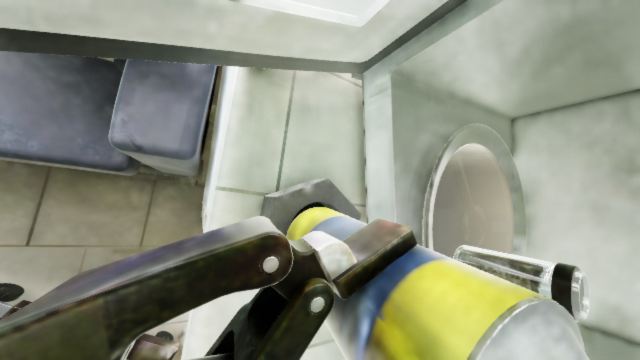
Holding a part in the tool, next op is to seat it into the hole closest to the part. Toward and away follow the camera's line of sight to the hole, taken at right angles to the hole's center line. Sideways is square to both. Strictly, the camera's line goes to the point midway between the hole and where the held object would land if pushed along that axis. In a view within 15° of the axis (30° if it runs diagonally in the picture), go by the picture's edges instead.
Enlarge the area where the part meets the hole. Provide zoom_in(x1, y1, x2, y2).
zoom_in(260, 10, 610, 360)
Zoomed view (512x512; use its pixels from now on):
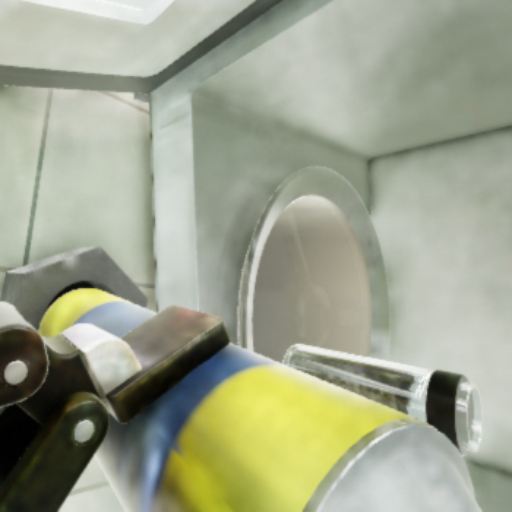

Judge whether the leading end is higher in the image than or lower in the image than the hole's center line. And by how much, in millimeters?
Lower, 3.1 mm

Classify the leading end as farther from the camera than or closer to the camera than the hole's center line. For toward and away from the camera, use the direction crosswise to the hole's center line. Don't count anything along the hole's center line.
Closer

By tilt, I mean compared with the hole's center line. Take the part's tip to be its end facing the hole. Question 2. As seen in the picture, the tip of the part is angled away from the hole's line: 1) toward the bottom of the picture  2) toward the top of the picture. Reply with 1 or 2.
2

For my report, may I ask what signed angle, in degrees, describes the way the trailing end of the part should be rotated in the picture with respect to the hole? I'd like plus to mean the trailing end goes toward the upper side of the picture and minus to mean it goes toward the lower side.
+8.3°

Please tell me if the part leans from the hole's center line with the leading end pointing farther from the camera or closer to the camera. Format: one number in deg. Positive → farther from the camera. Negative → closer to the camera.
6.7

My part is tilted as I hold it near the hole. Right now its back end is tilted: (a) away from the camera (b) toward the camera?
b

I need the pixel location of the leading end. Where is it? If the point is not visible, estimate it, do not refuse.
[83, 335]

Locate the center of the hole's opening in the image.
[86, 330]

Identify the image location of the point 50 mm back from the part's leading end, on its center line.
[122, 368]

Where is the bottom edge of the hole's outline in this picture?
[68, 380]

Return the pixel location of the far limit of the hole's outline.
[122, 344]

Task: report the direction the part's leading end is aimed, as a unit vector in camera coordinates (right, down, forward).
[-0.36, -0.03, 0.93]

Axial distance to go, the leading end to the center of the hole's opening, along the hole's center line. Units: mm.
6.0 mm
